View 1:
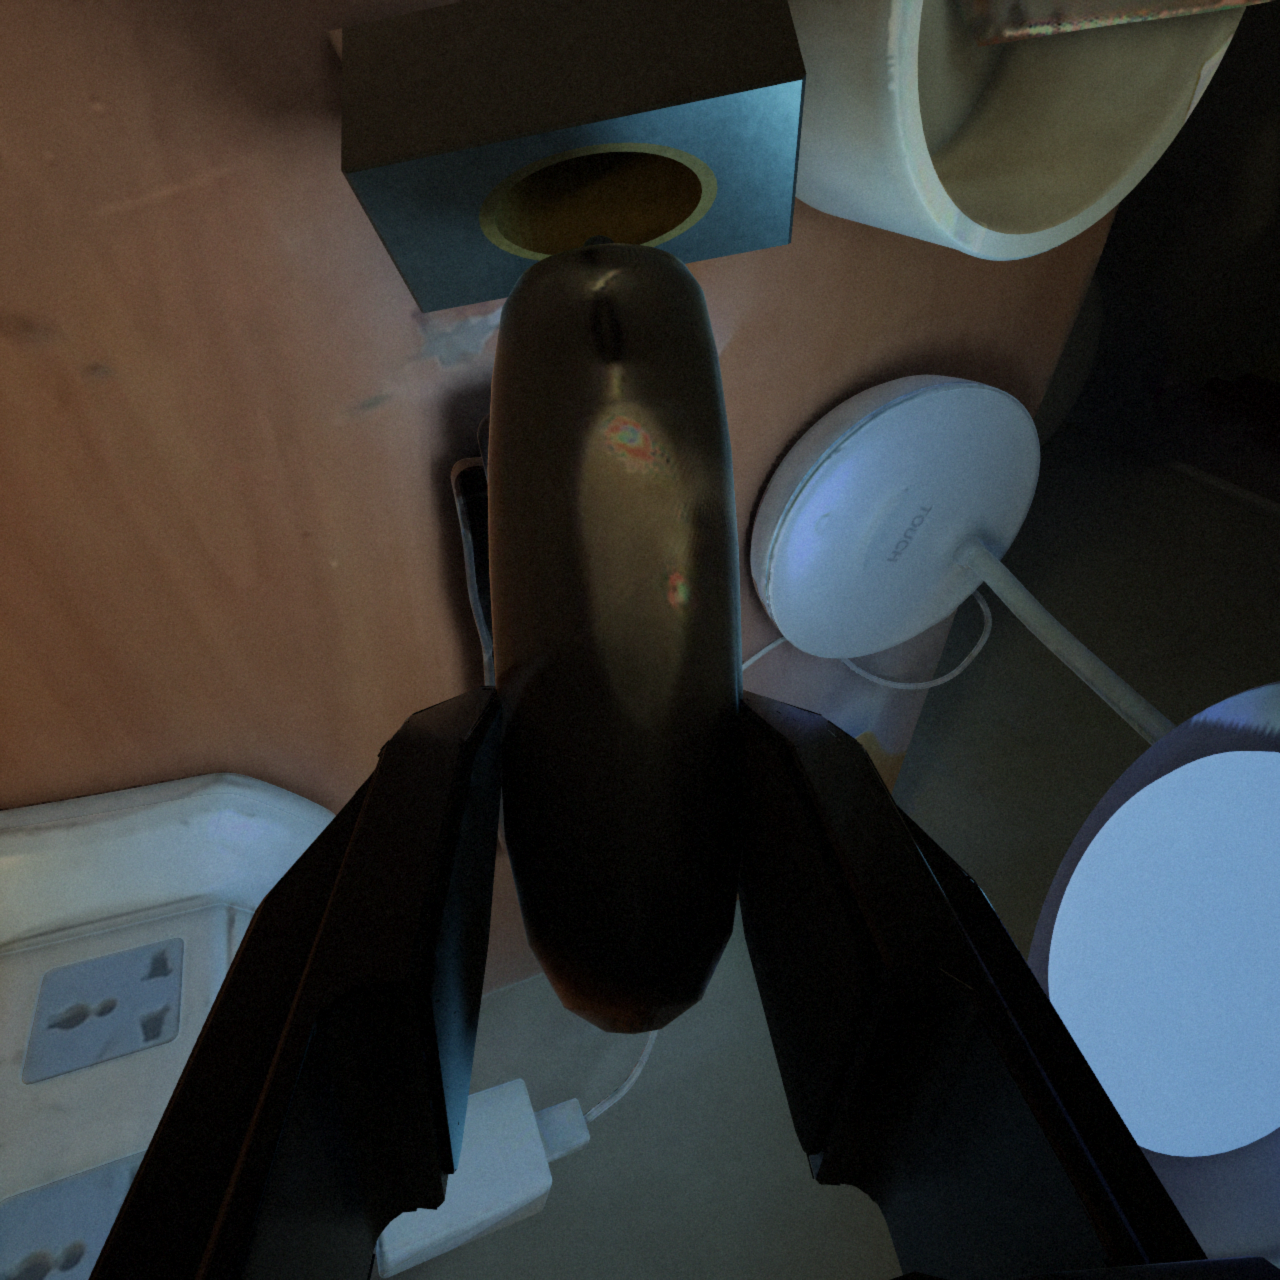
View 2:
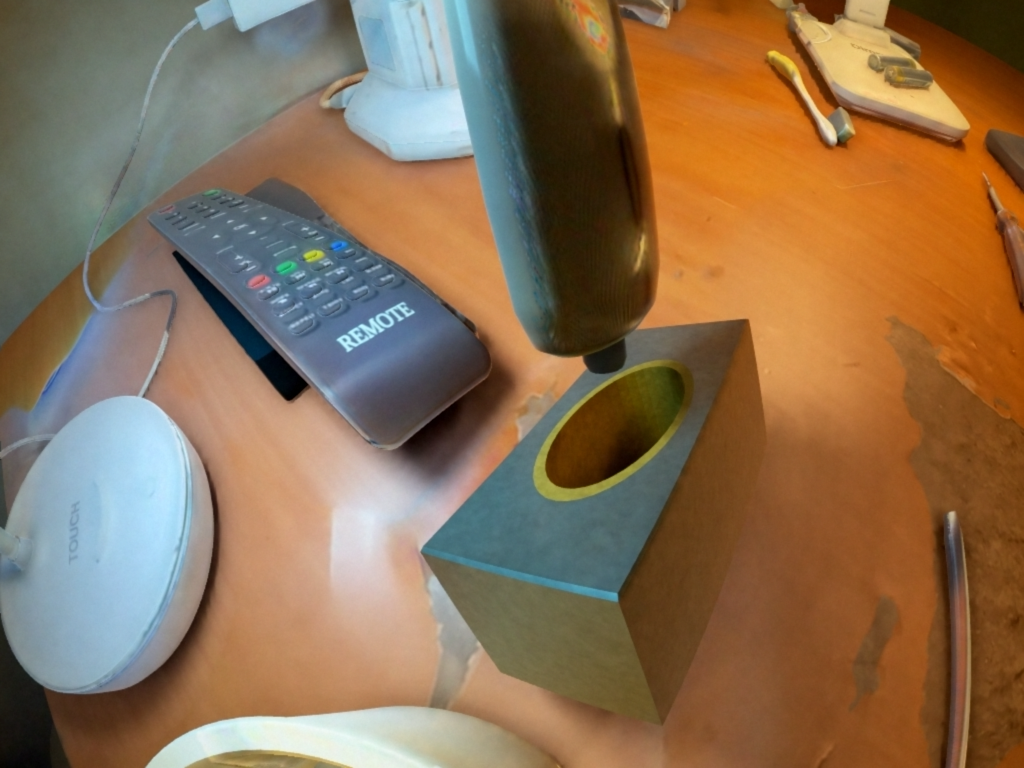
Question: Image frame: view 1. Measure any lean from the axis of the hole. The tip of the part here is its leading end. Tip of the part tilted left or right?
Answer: Right

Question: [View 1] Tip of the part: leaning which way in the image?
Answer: Right

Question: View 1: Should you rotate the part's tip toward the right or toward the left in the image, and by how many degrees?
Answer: Toward the left, 3°

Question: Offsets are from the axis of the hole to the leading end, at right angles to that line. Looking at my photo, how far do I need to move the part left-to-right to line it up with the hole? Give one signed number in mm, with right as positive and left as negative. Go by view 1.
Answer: +0.7 mm

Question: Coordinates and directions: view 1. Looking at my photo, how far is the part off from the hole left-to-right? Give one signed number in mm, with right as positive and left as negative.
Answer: -0.7 mm

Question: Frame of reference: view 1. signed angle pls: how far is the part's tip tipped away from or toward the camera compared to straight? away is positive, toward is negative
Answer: +9°
